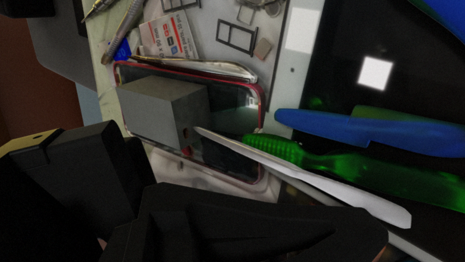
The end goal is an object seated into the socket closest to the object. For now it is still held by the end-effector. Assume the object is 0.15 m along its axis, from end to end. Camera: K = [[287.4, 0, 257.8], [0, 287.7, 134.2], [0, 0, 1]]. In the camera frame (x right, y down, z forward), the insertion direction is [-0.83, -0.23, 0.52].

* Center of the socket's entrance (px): (186, 133)
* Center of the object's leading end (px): (193, 127)
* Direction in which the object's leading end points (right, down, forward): [-0.62, -0.21, 0.75]
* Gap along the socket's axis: 1.0 mm
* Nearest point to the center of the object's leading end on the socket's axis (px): (187, 133)
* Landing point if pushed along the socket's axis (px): (192, 127)
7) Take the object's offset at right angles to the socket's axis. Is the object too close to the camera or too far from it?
Too far
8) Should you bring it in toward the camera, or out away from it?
In toward the camera
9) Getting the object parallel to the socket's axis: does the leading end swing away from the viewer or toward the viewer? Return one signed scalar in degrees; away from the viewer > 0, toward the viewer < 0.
-18
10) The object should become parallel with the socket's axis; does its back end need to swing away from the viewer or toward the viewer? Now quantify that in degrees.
Away, 18°
